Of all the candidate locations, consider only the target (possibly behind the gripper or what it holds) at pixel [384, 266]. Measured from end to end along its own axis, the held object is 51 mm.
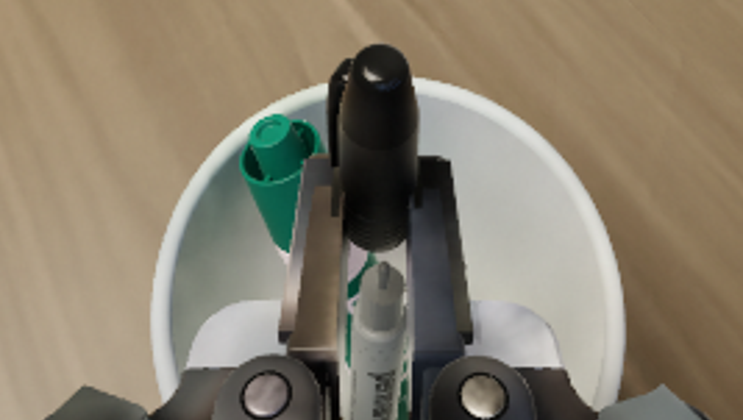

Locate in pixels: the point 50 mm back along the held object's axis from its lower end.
(379, 64)
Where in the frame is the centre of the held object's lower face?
(377, 216)
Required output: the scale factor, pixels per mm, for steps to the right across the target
5.1
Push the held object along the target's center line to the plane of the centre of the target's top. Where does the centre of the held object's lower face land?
(375, 264)
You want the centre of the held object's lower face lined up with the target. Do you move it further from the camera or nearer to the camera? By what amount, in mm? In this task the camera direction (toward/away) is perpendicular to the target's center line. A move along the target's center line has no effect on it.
0 mm
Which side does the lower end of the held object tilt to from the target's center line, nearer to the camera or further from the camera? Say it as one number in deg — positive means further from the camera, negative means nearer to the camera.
0
